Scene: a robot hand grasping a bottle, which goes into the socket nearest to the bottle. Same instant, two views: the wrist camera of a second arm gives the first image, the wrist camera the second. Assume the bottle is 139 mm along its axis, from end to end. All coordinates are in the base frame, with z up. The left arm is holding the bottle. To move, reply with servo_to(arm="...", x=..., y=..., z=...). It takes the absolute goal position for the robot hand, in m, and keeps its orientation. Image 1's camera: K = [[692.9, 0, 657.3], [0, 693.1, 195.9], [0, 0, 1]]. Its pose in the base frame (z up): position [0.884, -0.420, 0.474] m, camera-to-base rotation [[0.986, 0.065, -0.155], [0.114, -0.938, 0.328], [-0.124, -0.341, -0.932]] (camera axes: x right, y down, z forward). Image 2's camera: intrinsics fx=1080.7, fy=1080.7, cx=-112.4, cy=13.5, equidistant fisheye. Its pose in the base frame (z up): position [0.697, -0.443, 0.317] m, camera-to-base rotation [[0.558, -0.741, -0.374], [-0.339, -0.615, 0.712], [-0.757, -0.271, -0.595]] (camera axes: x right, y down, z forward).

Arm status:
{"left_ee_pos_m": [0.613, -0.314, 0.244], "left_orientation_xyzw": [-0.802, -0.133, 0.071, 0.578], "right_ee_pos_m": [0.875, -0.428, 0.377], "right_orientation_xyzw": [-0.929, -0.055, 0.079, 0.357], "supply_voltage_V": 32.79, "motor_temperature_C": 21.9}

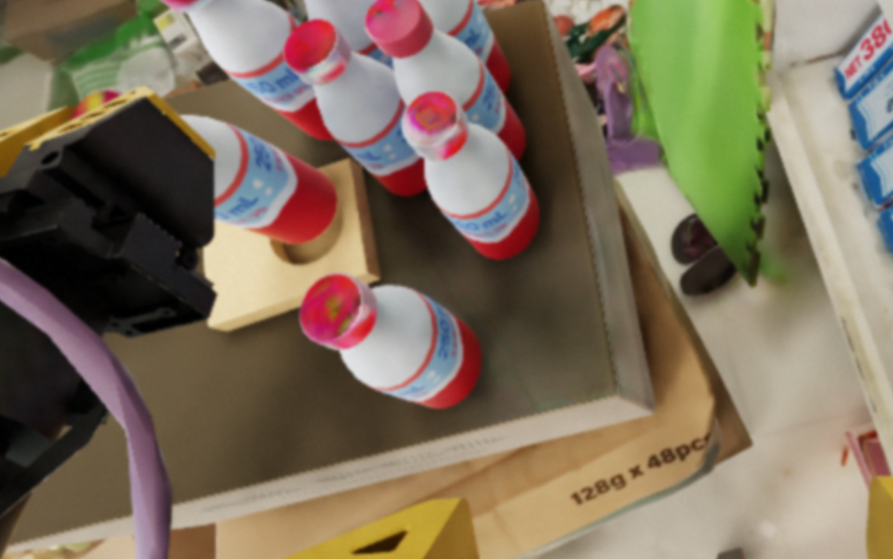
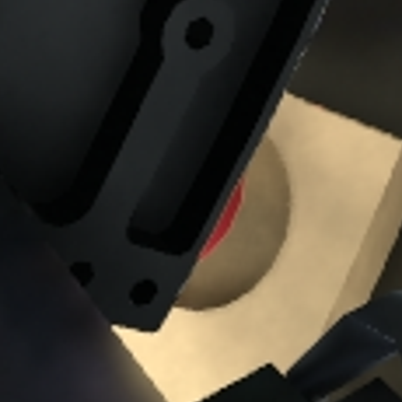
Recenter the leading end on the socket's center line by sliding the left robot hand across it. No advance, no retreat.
servo_to(arm="left", x=0.614, y=-0.324, z=0.244)
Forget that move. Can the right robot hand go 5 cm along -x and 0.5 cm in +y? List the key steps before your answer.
Now at [0.875, -0.428, 0.377]
Move by [-0.050, 0.005, 0.000]
x: 0.875 - 0.050 = 0.825
y: -0.428 + 0.005 = -0.423
z: 0.377 + 0.000 = 0.377
So: servo_to(arm="right", x=0.825, y=-0.423, z=0.377)
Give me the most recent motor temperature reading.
21.9 C
